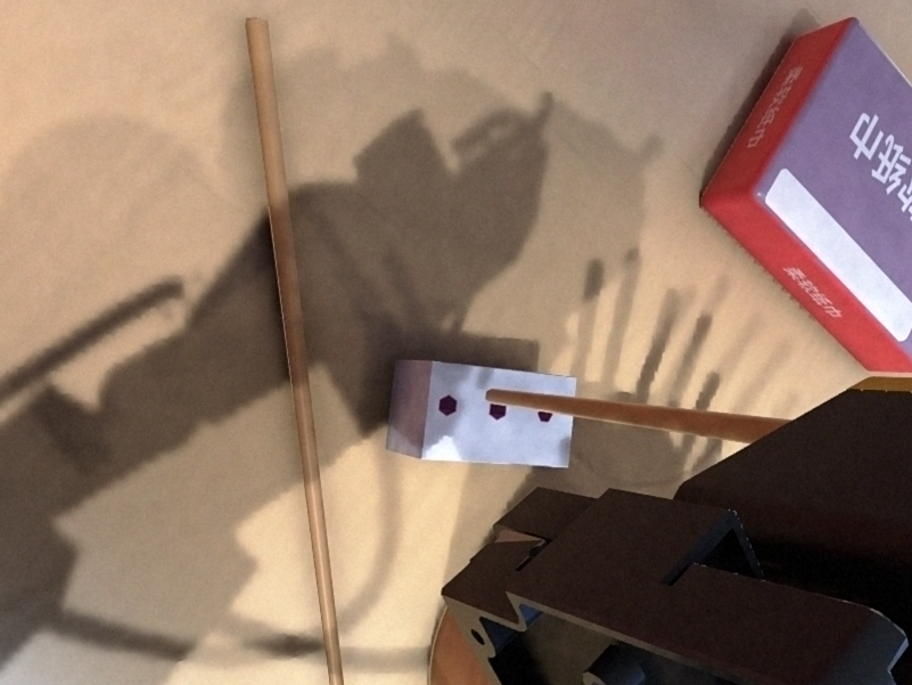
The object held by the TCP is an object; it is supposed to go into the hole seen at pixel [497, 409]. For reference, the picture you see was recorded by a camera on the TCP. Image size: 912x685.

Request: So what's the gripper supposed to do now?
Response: Tilt the object's back end 4° toward the viewer, pivoting on its leading end. Move the object 4.2 mm toward the bottom of the picture and 8.0 mm away from the viewer. Then guide it straight in.
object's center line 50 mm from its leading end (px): (584, 408)
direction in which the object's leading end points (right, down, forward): [-0.56, 0.03, 0.83]
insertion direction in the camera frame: [-0.50, 0.05, 0.86]
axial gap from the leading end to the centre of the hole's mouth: 9.5 mm
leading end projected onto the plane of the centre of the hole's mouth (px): (478, 394)
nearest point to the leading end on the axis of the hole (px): (511, 411)
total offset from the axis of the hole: 9.0 mm
